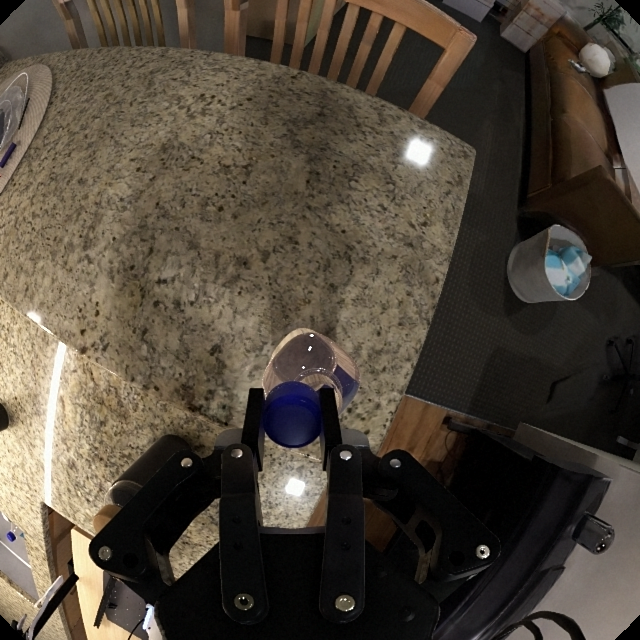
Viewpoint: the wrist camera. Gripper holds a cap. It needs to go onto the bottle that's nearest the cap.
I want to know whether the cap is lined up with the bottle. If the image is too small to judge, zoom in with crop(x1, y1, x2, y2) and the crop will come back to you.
crop(230, 340, 400, 510)
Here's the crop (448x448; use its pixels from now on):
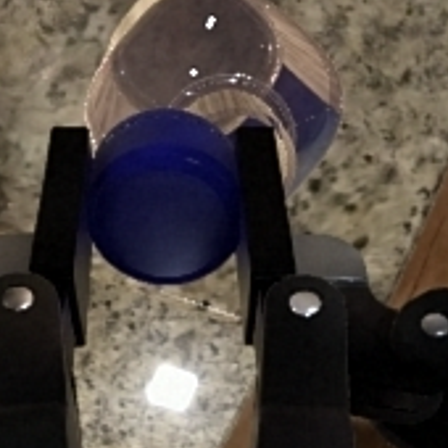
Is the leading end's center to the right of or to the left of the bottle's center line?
left
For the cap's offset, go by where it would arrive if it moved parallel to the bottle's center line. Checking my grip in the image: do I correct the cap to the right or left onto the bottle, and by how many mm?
Right, 14.6 mm
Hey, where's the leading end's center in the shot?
(166, 178)
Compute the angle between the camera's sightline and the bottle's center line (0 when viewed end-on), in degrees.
17°
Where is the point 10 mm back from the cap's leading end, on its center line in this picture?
(166, 200)
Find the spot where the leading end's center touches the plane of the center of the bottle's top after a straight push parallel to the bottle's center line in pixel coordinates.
(165, 166)
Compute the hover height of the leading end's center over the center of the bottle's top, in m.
0.0081 m
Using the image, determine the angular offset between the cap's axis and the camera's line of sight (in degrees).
25°
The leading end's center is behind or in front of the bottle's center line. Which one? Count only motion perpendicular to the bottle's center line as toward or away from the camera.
in front
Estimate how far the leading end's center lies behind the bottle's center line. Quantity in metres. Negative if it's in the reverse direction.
-0.0030
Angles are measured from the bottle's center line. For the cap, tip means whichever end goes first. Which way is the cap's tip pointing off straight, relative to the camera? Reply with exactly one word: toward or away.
toward
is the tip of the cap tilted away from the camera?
no
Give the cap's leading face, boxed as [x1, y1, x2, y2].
[91, 108, 241, 242]
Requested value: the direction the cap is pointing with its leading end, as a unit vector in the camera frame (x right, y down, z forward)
[-0.08, -0.14, 0.99]
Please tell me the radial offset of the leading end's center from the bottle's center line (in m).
0.0149 m
